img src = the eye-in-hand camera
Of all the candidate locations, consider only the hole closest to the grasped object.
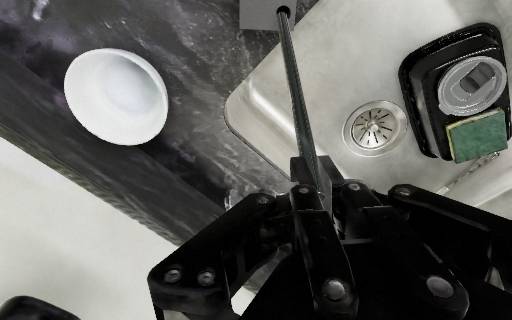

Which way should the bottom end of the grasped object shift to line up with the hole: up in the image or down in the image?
Up
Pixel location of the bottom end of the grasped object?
[281, 17]
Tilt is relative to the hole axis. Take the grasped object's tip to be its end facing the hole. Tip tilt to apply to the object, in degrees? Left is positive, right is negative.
-5°
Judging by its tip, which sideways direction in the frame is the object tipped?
Left
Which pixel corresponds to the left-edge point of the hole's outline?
[276, 13]
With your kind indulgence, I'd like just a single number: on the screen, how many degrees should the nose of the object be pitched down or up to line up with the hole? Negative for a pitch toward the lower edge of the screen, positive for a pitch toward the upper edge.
-17°
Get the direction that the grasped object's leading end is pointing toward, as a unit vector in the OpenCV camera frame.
[-0.03, -0.75, 0.66]
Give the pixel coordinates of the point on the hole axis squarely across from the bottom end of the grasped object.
[283, 14]
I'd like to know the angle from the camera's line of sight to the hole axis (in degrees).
7
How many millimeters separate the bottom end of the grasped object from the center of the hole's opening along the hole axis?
Unclear from nearly end-on: roughly 0 to 20 mm. A look from the side would help.
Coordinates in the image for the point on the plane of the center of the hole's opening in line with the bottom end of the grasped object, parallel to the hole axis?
[281, 16]
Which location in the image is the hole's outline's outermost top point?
[283, 5]
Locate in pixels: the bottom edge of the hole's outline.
[283, 21]
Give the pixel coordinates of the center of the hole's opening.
[283, 13]
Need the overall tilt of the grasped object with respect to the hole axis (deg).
17
